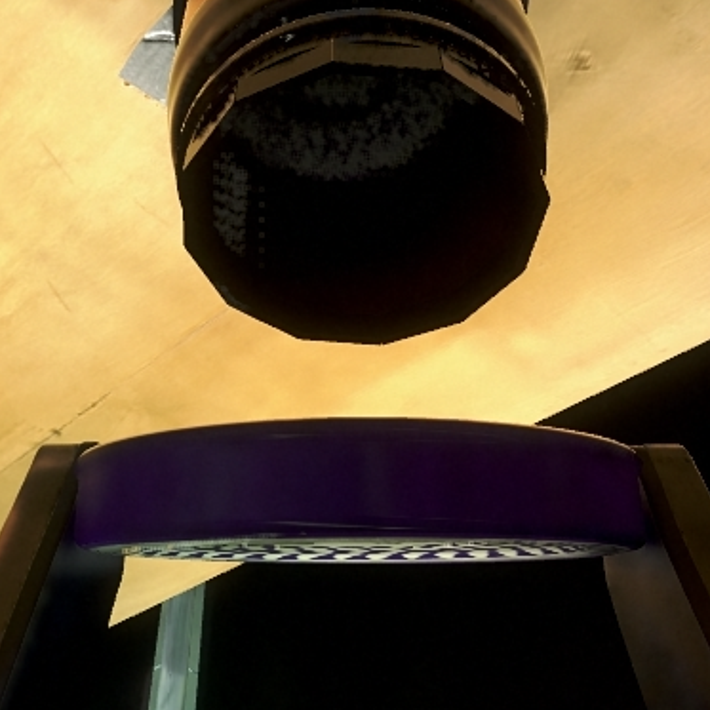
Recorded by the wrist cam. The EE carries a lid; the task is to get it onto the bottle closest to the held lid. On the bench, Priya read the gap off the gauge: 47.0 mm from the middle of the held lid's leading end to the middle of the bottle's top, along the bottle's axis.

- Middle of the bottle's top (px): (360, 224)
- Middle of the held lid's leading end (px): (350, 470)
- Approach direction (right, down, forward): [0.04, -0.68, 0.73]
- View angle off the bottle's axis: 40°
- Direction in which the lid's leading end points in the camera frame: [0.01, -0.93, 0.37]
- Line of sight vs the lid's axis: 82°
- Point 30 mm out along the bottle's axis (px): (368, 364)
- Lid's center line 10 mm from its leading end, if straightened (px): (353, 545)
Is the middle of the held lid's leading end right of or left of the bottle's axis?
Left
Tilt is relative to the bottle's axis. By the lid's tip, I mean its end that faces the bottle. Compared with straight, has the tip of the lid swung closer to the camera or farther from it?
closer
